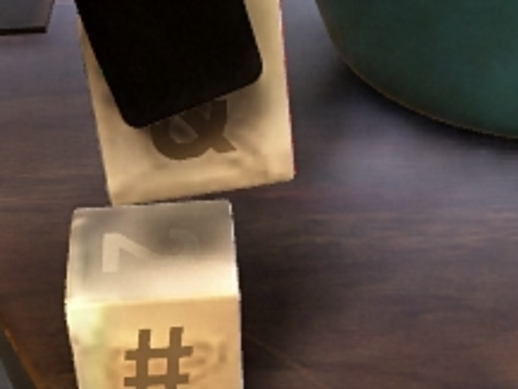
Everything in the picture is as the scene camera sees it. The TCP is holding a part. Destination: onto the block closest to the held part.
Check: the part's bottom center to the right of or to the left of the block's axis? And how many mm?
Right, 9.1 mm

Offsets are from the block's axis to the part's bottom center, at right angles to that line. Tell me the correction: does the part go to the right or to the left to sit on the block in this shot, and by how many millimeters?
To the left, 9.1 millimeters

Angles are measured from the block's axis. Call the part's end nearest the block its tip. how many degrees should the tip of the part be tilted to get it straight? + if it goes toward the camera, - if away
-13°

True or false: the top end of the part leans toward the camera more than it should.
False

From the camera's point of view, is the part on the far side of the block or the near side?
The far side

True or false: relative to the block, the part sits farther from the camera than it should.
True

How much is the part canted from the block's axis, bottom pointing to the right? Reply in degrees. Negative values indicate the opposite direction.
4

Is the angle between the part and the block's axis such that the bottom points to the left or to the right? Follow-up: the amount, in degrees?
Right, 4 deg

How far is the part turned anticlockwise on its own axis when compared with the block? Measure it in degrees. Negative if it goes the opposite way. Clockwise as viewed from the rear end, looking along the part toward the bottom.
3

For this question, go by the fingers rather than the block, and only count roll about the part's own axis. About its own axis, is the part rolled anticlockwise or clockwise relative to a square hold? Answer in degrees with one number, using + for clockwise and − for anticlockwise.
1

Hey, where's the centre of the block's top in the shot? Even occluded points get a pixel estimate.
[150, 247]

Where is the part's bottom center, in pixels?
[197, 167]

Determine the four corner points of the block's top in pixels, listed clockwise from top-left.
[71, 206], [230, 196], [239, 293], [62, 304]

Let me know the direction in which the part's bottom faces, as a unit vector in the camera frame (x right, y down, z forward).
[0.14, 0.83, 0.54]

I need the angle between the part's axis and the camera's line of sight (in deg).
72 deg

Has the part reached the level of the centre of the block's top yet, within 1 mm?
No

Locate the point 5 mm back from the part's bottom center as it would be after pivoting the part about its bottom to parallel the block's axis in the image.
[195, 140]

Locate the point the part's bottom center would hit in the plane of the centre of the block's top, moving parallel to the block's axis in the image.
[201, 233]
